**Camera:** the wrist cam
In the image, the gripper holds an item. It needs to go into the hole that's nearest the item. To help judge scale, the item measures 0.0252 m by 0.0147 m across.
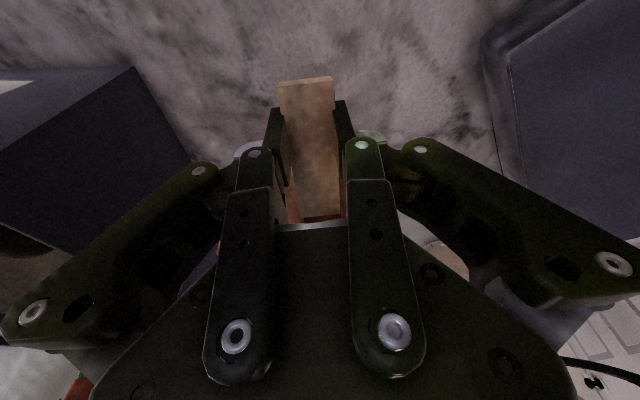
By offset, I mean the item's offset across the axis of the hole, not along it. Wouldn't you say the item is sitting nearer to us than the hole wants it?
Yes
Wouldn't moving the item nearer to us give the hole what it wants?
No
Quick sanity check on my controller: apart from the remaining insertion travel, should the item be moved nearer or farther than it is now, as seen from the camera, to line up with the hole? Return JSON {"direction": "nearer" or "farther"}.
{"direction": "farther"}
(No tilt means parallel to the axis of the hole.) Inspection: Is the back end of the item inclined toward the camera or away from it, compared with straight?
The back end is inclined 13° away from the camera.
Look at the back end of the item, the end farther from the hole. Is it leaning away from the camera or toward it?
Away
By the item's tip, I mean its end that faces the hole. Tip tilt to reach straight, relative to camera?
13° away from the camera.
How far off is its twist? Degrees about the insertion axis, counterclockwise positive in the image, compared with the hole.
+4
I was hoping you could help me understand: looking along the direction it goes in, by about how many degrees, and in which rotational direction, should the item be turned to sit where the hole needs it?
4° clockwise
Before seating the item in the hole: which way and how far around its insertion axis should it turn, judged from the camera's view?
clockwise 4°
